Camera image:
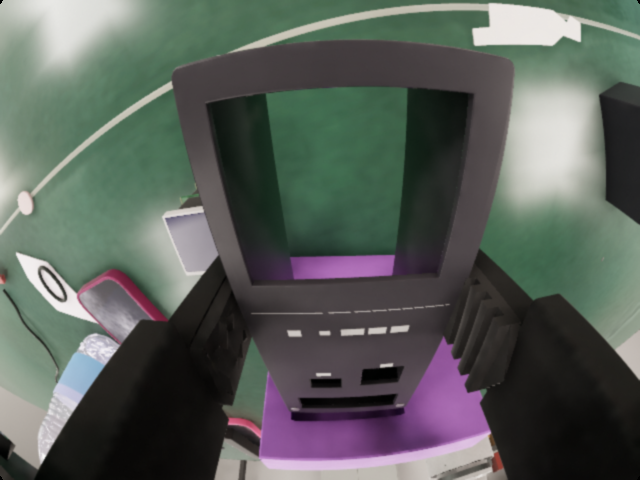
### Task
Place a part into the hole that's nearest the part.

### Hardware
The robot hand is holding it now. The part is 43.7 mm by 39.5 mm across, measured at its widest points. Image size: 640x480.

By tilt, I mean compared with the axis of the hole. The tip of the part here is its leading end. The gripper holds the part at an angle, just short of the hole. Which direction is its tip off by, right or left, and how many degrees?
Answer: Right, 3 degrees
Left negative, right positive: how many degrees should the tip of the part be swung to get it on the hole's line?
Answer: -3°
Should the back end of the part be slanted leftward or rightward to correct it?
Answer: It should be slanted rightward.
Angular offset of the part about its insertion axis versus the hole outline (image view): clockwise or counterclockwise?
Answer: clockwise
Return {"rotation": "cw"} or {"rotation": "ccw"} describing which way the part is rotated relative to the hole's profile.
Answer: {"rotation": "cw"}
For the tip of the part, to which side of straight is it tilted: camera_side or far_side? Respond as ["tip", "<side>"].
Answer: ["tip", "far_side"]
